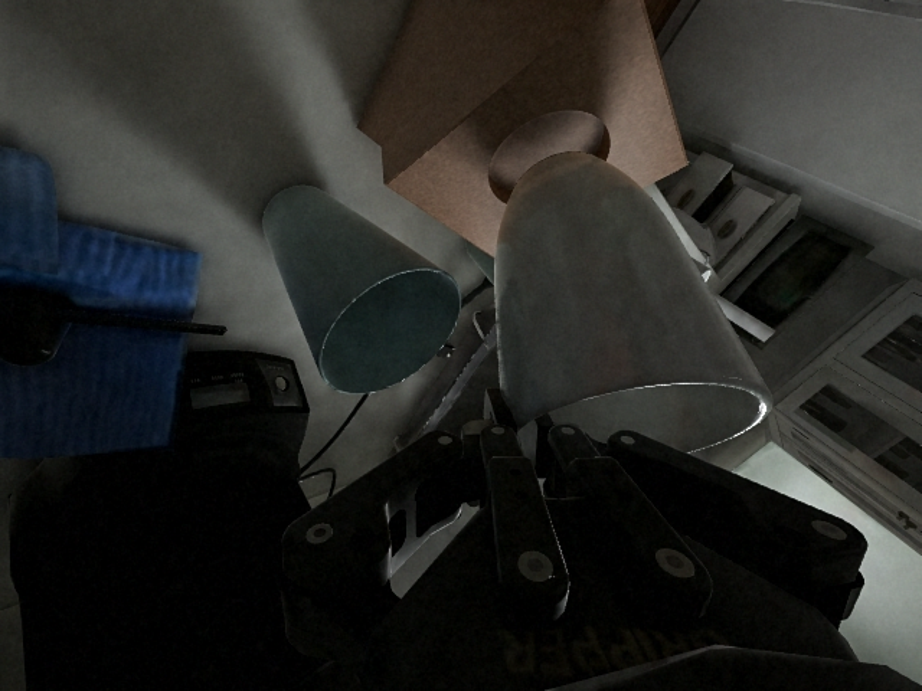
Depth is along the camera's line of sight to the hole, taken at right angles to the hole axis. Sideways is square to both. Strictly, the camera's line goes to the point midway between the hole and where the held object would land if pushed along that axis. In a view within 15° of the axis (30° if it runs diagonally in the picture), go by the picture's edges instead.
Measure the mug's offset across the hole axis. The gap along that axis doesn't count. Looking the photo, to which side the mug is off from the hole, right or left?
Right

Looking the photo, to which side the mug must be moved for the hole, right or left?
Left

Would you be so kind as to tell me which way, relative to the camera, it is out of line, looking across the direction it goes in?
Away from the camera

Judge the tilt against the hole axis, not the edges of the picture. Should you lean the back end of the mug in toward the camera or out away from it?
away

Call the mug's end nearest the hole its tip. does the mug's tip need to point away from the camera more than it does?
no

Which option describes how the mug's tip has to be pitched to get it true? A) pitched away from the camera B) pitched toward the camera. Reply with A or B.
B
